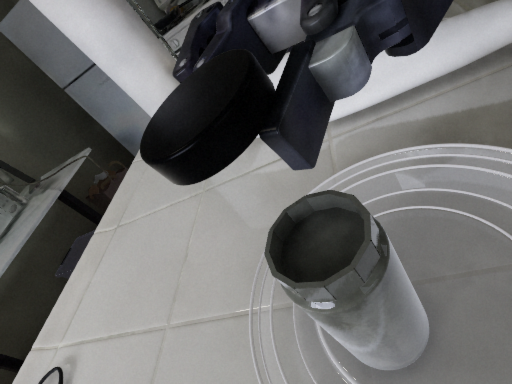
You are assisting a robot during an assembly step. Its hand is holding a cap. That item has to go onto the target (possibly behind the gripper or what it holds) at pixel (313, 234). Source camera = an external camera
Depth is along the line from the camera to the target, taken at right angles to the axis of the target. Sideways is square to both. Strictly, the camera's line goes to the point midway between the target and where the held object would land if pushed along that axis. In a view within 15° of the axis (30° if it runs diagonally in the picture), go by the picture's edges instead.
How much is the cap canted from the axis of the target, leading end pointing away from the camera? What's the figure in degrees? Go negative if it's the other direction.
2.7
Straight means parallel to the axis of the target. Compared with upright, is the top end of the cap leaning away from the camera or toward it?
toward
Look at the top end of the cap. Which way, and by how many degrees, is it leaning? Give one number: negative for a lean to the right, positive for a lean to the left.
+4.4°
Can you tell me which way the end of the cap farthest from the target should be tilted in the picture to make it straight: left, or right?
Right
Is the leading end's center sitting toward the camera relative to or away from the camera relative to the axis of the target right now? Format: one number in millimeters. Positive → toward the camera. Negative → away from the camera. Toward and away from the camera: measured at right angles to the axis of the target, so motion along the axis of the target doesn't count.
-23.6
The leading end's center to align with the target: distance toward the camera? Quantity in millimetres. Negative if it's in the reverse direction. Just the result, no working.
23.6
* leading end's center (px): (216, 128)
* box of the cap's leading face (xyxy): [166, 76, 275, 185]
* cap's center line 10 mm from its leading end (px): (195, 106)
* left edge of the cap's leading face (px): (166, 175)
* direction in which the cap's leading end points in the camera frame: [0.57, 0.54, 0.62]
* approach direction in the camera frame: [0.53, 0.61, 0.59]
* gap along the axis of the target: 42.3 mm
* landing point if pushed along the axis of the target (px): (279, 204)
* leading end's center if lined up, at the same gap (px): (246, 148)
